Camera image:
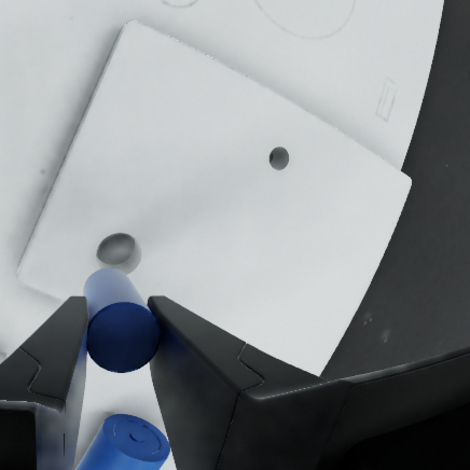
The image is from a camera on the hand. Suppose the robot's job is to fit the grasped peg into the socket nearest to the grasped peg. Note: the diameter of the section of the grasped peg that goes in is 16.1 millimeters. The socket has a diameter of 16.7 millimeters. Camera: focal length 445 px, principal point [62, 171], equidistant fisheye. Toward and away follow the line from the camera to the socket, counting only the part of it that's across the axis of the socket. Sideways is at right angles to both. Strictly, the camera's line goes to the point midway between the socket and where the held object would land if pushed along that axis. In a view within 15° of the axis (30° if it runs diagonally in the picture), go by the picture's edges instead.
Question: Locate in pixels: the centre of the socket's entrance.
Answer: [119, 255]

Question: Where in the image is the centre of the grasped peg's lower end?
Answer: [108, 292]

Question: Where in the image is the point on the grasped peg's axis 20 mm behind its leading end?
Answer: [113, 306]

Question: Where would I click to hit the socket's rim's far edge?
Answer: [126, 274]

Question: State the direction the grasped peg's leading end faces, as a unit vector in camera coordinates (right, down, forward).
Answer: [0.03, 0.07, 1.00]

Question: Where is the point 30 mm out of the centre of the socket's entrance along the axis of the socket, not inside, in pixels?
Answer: [132, 283]

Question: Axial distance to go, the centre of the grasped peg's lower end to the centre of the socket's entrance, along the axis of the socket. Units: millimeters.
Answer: 24.9 mm

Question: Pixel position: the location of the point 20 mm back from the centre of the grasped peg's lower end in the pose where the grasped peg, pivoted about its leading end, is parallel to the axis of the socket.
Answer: [116, 318]

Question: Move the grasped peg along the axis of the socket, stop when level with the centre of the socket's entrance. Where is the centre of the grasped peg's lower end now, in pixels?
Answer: [100, 267]

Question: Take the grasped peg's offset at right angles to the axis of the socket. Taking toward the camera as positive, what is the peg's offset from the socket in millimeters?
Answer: -1.8 mm

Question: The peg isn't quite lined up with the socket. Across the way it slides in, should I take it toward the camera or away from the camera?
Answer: toward

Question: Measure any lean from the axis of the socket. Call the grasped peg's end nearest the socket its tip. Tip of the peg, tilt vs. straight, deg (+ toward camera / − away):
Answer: -11°

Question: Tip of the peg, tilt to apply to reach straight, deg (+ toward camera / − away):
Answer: 11°
